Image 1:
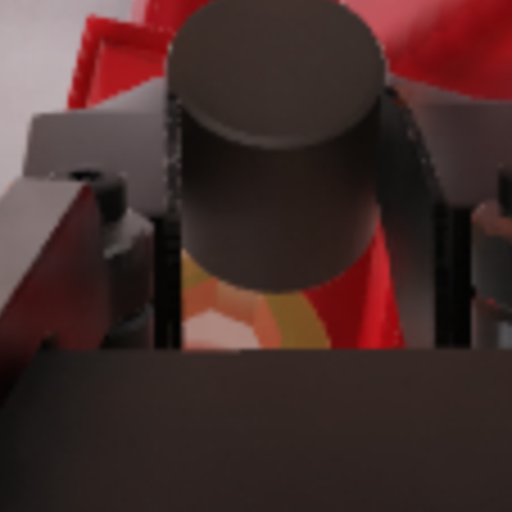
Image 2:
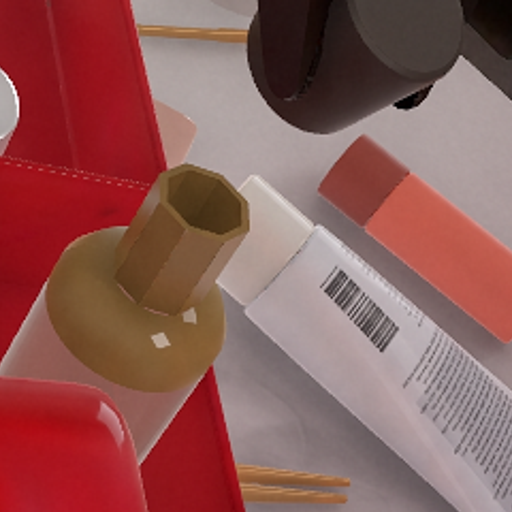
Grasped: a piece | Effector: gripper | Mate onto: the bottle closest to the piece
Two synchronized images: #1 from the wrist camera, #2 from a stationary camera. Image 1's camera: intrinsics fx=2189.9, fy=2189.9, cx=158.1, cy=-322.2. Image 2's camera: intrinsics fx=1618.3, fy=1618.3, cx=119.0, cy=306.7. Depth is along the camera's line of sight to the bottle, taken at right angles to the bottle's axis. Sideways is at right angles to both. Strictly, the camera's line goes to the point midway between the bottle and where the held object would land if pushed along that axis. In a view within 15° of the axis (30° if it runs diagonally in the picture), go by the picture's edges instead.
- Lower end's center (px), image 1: (273, 211)
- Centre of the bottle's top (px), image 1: (219, 338)
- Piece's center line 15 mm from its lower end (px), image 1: (275, 115)
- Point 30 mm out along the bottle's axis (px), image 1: (235, 283)
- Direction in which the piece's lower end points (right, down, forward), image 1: [0.02, 0.79, 0.61]
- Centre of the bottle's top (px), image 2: (205, 201)
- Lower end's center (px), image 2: (303, 66)
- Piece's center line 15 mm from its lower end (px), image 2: (369, 27)
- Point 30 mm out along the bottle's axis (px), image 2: (287, 71)
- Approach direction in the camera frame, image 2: [-0.38, 0.62, 0.68]
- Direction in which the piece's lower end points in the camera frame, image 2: [-0.52, 0.24, 0.82]
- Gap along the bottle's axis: 36.7 mm
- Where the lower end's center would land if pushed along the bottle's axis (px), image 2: (199, 228)
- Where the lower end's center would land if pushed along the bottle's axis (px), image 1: (249, 287)
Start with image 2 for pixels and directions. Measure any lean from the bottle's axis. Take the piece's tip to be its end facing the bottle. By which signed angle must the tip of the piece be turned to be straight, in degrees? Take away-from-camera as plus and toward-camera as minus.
-16°
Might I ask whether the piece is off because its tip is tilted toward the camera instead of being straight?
No
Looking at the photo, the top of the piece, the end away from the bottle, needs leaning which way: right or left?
left
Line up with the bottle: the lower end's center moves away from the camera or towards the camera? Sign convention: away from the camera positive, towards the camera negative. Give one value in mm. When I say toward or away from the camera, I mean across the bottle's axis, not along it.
6.8
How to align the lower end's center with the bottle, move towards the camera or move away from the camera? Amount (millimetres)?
6.8 mm away
